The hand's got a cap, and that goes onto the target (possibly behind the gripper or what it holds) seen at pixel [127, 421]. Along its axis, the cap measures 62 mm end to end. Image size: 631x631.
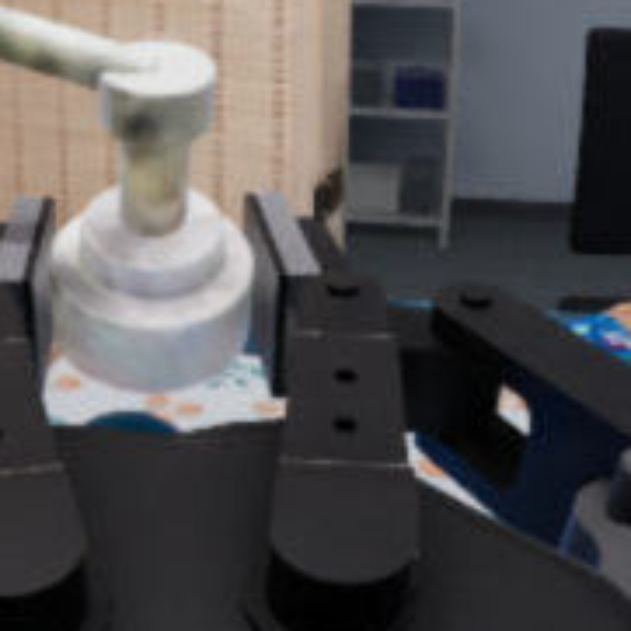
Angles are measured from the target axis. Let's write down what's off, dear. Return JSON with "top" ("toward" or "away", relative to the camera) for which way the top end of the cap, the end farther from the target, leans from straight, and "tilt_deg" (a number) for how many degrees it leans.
{"top": "toward", "tilt_deg": 20}
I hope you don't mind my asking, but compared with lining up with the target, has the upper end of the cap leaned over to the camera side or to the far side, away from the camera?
Camera side
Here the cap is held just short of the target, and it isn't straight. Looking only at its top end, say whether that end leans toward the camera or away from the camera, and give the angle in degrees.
Toward the camera, 20°
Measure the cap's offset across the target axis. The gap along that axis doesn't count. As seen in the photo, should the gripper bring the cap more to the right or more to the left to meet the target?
It should bring it more to the left.
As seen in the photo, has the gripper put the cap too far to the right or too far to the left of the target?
It has put it too far to the right.
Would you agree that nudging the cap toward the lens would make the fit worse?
No
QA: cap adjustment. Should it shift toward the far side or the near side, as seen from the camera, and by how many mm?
Near side, 2.5 mm
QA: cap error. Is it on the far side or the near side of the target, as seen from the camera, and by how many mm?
Far side, 2.5 mm
